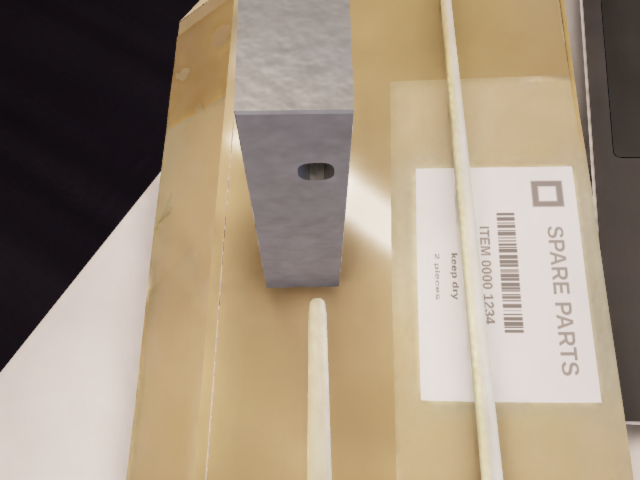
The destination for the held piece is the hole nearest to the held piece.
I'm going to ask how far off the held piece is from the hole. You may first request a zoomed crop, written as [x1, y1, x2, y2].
[90, 100, 430, 440]
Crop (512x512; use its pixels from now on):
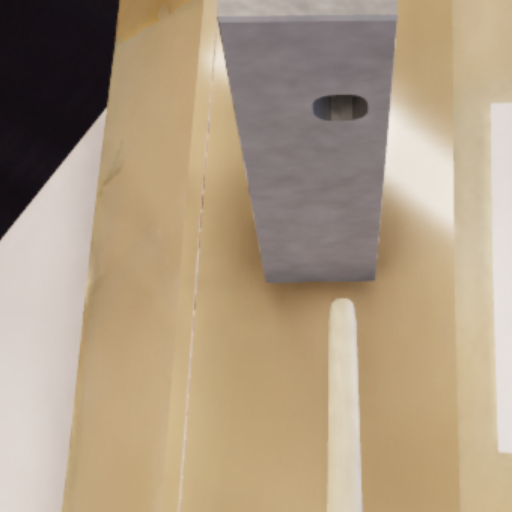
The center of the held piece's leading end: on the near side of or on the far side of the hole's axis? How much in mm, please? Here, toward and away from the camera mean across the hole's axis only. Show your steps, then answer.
Leading end at [342, 302], hole at [340, 108]
Gap along the axis ≈ 29.2 mm
Pushed straight in, it lands at [339, 114]
Its miss has a component of 5.9 px to the far side
Scale that way ≈ 3.34 px/mm
Offset = 5.9 / 3.34 = 1.8 mm
Answer: far side, 1.8 mm
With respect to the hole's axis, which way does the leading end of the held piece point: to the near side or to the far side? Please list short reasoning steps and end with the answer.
If it were straight, the held piece would be seen about 71° from end-on
It's seen about 56° from end-on
Its tail end leans 71 - 56 = 15° to the near side, so its leading end points to the far side
Answer: far side
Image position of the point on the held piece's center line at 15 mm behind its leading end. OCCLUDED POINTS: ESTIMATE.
[343, 400]
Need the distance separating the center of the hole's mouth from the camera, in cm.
15.9 cm
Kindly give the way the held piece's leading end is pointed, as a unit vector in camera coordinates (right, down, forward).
[-0.01, -0.78, 0.63]
